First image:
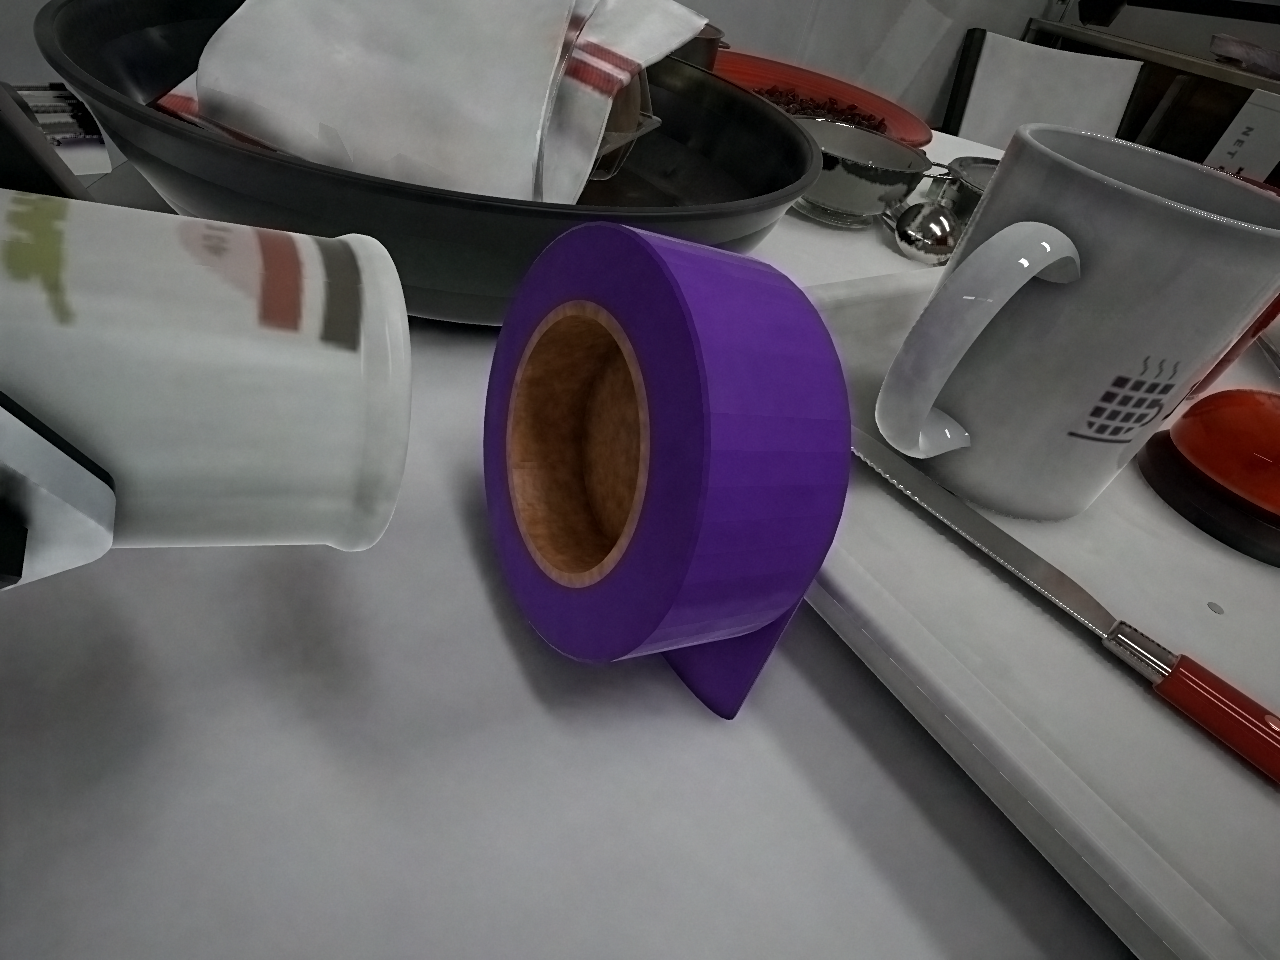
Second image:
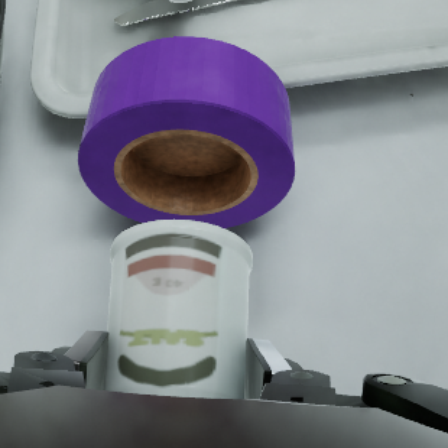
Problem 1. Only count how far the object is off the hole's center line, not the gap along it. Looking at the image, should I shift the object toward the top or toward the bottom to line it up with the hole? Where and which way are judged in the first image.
Shift it toward the bottom of the image.
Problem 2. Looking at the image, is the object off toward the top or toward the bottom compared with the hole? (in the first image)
It's off toward the top of the image.
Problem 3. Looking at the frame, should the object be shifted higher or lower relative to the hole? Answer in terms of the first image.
Lower
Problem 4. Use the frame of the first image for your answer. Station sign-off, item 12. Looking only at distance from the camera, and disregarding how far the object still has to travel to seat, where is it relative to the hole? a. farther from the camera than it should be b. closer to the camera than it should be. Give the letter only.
b
